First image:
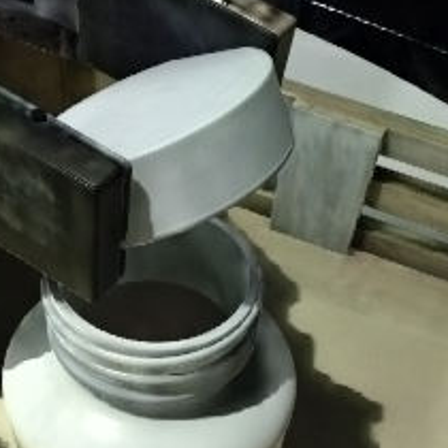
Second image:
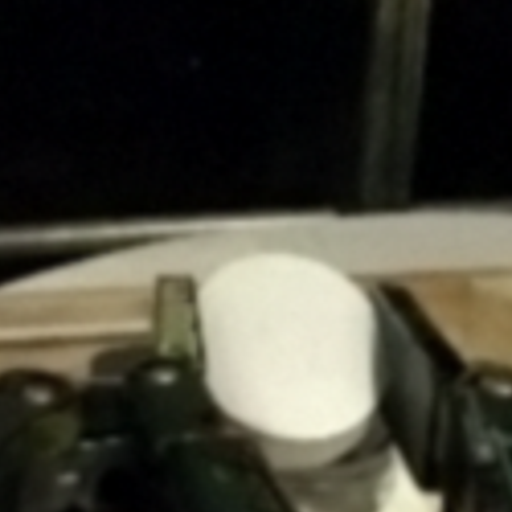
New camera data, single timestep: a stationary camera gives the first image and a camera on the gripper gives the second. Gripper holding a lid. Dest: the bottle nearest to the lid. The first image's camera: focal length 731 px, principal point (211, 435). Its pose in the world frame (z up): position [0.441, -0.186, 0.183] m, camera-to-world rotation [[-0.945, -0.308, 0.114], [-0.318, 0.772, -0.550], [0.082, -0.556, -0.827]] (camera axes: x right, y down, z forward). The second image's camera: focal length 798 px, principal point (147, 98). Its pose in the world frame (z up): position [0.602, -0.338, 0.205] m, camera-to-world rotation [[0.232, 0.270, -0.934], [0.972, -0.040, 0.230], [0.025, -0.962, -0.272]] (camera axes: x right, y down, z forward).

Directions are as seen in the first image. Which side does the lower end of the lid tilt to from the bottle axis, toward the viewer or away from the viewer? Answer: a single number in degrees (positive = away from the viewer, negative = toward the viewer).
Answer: -15
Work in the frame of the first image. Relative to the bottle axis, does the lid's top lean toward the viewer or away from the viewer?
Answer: away
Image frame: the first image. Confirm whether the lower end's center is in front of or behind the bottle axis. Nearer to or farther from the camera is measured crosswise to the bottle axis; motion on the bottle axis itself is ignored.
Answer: behind
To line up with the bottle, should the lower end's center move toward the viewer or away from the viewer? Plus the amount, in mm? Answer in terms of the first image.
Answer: toward, 8.5 mm
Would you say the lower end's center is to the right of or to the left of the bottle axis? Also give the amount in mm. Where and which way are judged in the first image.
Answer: right, 1.9 mm
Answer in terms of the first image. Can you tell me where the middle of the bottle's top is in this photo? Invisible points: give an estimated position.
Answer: (156, 270)
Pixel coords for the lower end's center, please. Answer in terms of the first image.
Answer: (171, 179)
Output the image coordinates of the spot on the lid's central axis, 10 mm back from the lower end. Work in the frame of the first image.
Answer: (146, 117)
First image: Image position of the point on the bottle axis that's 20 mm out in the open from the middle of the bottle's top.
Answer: (158, 164)
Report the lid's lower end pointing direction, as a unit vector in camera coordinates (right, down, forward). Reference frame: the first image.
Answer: [0.33, 0.71, 0.63]
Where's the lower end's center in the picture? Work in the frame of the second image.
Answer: (278, 367)
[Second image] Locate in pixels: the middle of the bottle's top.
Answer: (311, 406)
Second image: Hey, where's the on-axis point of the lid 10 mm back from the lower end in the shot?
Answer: (285, 342)
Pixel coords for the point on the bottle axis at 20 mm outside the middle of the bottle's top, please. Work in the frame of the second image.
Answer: (319, 321)
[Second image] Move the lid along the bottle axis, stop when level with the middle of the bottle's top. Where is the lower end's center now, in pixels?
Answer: (274, 414)
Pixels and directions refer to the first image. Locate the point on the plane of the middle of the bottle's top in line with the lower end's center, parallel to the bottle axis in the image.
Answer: (168, 235)
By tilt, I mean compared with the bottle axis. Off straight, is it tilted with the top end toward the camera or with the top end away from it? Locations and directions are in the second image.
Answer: Top toward
